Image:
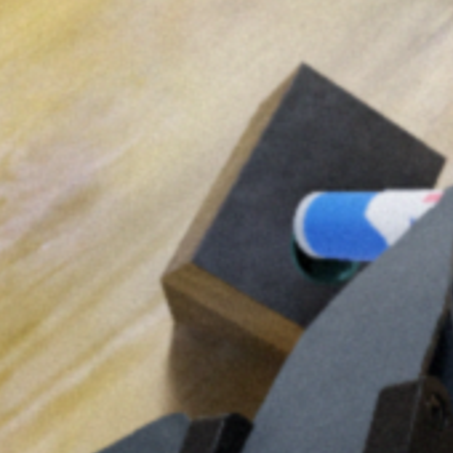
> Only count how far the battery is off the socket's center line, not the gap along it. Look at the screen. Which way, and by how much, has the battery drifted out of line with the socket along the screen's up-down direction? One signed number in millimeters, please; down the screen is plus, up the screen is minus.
-5.8 mm
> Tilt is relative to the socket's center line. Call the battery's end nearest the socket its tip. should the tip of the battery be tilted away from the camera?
yes
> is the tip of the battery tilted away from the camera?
no
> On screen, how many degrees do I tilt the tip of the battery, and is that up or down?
16°, down
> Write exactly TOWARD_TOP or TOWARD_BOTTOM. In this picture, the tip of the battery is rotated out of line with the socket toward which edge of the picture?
TOWARD_TOP
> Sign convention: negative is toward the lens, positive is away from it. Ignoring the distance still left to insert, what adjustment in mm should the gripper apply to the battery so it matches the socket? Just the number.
2.6
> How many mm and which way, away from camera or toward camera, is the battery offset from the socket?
2.6 mm toward the camera.
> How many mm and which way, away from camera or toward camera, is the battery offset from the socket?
2.6 mm toward the camera.
